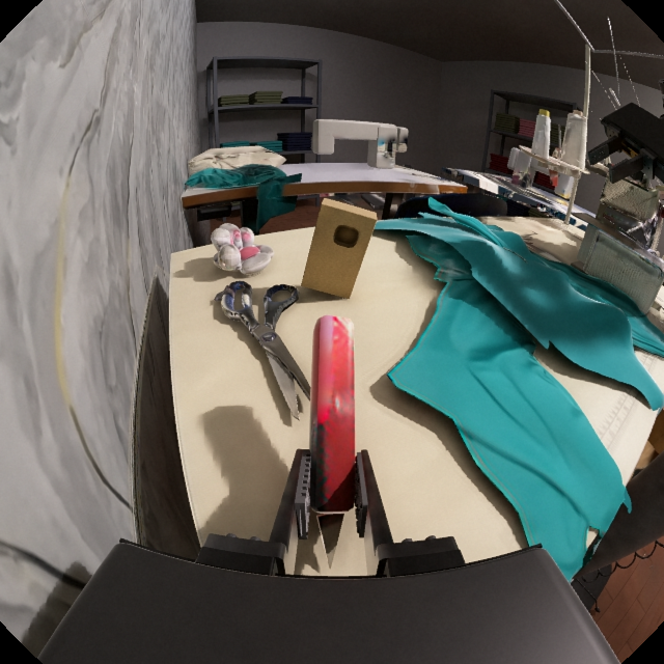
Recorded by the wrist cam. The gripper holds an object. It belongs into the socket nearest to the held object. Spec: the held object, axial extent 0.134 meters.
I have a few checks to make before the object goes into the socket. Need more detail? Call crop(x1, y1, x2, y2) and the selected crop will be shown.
crop(160, 210, 460, 510)
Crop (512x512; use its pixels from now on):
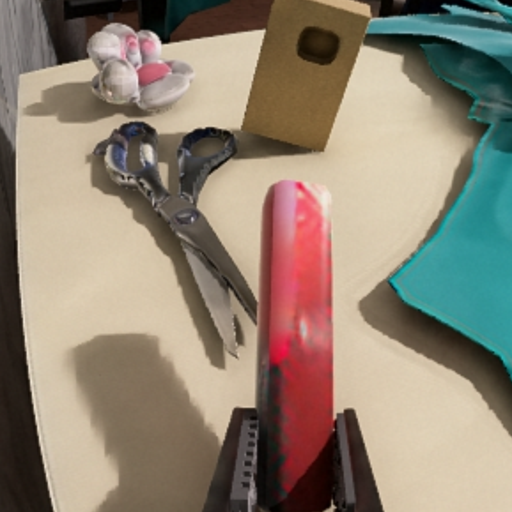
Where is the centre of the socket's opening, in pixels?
(317, 45)
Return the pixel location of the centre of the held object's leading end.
(297, 188)
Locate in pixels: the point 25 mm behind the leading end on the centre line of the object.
(296, 259)
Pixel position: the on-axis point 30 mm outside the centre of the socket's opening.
(315, 65)
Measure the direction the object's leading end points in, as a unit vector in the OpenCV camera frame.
[0.01, -0.90, 0.43]
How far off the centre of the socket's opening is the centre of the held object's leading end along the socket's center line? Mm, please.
Unclear at this size: roughly 123 to 153 mm. A closer look would help.
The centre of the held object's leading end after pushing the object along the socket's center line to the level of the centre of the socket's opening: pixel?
(316, 51)
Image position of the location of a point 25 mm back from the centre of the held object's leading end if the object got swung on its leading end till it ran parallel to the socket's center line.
(290, 237)
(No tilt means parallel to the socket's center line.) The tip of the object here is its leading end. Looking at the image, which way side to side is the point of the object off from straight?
Left
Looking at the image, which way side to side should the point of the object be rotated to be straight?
Right
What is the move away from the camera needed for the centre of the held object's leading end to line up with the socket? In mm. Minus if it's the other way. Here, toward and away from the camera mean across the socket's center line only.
-3.3
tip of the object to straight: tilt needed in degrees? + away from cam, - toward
+27°
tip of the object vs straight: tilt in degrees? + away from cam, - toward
-27°
